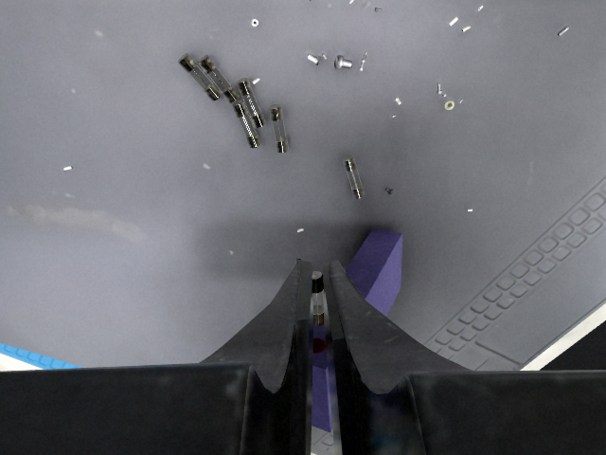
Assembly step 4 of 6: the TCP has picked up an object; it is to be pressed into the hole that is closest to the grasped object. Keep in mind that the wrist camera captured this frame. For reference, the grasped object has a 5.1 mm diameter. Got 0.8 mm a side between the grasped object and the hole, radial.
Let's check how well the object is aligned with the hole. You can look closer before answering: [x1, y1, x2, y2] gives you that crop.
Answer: [270, 240, 380, 350]
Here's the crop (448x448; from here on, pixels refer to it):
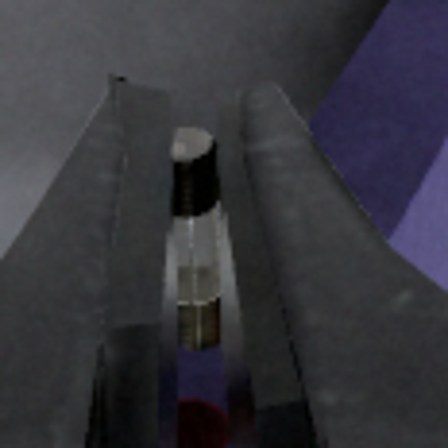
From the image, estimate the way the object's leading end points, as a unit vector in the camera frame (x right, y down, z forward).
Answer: [0.08, 0.85, 0.51]
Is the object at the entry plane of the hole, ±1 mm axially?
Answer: no
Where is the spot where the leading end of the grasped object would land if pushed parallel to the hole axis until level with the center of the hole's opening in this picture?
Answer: (203, 402)
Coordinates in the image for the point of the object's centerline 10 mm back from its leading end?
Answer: (190, 239)
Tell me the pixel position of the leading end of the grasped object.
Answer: (198, 333)
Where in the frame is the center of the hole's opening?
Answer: (187, 430)
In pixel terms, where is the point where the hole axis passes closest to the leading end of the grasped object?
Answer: (181, 360)
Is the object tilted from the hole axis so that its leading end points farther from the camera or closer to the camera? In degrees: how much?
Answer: 0°
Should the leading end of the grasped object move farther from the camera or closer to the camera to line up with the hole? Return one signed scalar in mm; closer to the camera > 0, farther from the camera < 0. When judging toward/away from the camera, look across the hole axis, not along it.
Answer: +3.1
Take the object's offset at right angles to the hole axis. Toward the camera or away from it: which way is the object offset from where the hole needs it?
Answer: Away
